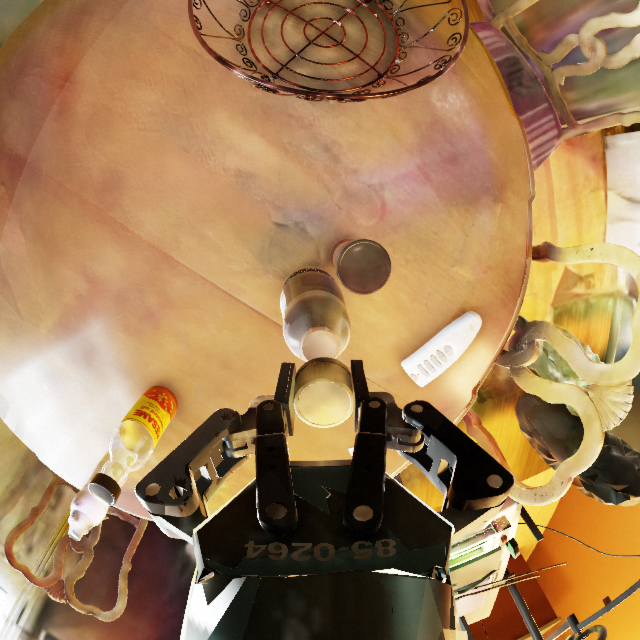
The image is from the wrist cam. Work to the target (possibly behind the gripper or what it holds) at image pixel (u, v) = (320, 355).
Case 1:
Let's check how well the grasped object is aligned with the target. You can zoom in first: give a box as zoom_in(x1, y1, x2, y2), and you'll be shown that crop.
zoom_in(270, 300, 400, 430)
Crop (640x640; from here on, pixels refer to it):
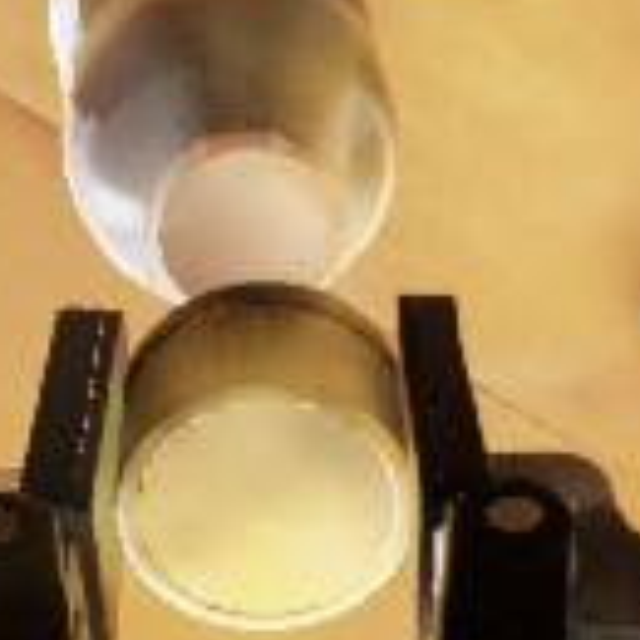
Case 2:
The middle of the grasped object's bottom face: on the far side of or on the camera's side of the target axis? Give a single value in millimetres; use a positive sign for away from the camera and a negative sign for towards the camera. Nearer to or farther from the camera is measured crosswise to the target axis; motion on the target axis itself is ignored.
7.2
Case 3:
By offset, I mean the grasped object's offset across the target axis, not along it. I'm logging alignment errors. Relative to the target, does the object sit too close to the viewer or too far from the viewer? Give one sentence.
It sits too far from the viewer.
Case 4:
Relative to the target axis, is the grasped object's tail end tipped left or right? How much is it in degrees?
3.5° left
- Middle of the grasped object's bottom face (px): (262, 410)
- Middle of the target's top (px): (247, 273)
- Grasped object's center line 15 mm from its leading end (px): (265, 485)
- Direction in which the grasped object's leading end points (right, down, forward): [-0.01, -0.36, 0.93]
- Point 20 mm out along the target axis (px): (258, 341)
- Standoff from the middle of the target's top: 23.4 mm
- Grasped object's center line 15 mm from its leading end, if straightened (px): (272, 476)
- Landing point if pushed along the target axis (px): (249, 324)
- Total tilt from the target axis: 5.1°
